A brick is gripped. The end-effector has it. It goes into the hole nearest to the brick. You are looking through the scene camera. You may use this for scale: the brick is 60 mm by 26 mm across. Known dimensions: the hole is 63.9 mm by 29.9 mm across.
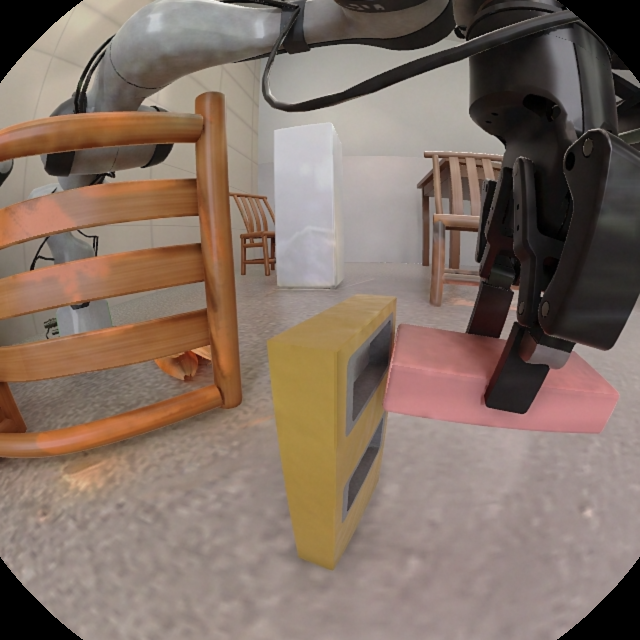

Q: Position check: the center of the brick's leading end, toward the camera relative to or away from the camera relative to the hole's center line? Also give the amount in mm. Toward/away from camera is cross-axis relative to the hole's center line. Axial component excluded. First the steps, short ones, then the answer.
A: Leading end at (391, 360), hole at (375, 363)
Gap along the axis ≈ 6.0 mm
Pushed straight in, it lands at (380, 359)
Its miss has a component of 4.7 px away from the camera
Scale that way ≈ 0.42 px/mm
Offset = 4.7 / 0.42 = 11.2 mm
Answer: 11.2 mm away
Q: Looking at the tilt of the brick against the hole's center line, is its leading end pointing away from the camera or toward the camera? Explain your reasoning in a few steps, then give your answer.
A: If it were straight, the brick would be seen about 80° from end-on
It's seen about 89° from end-on
Its back end leans 89 - 80 = 9° away from the camera, so its leading end points toward the camera
Answer: toward
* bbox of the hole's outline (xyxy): [352, 318, 390, 424]
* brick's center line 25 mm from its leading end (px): (436, 368)
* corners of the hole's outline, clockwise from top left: (390, 318), (388, 365), (352, 424), (354, 361)
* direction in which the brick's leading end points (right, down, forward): [-0.94, -0.15, 0.29]
